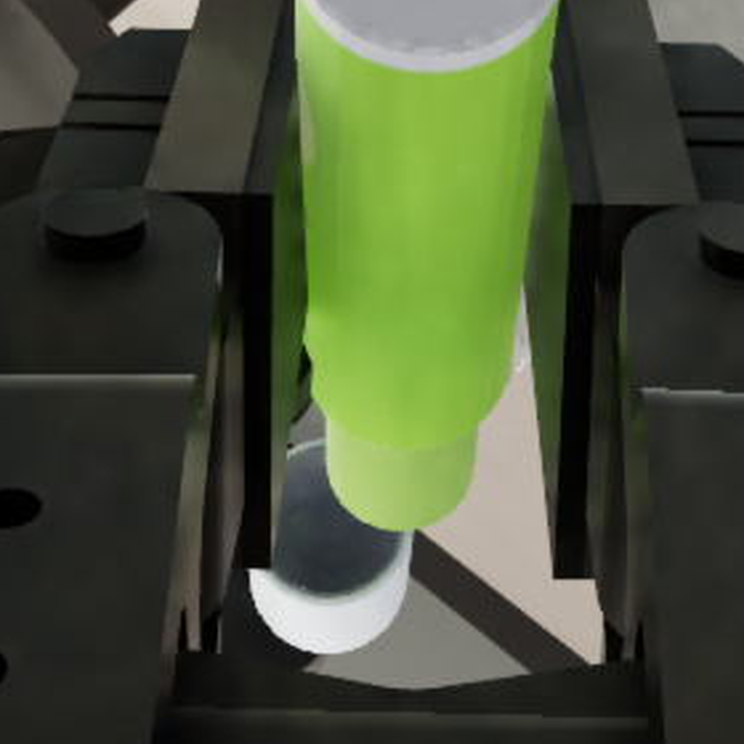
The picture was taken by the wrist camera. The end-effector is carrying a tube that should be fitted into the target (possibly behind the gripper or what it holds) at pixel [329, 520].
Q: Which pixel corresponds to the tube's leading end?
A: [400, 460]
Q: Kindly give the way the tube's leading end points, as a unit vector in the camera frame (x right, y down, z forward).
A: [-0.04, 0.63, 0.78]
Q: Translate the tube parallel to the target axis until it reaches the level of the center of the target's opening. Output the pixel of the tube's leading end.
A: [390, 565]
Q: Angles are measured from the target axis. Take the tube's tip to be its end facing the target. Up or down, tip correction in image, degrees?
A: Up 8°
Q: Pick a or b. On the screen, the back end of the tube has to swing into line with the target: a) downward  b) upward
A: a
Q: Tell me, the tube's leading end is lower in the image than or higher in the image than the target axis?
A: lower
